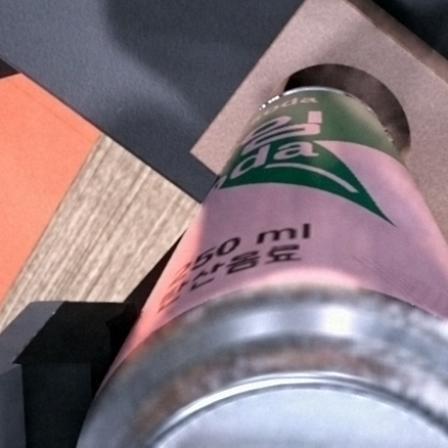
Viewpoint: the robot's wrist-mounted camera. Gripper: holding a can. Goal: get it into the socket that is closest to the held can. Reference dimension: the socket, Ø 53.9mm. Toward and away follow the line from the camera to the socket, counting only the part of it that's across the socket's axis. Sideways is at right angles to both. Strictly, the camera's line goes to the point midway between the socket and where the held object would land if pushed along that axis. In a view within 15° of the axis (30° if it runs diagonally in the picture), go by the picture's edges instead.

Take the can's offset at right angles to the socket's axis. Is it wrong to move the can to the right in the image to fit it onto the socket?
No

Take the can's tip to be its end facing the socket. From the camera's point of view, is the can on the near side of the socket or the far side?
The far side.

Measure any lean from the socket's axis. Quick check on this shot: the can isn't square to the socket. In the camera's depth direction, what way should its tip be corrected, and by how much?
Toward the camera, 7°

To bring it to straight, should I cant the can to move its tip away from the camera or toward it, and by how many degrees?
Tip toward the camera, 7°

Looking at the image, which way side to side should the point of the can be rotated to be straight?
Right

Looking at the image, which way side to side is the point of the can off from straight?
Left

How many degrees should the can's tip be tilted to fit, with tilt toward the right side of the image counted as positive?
8°
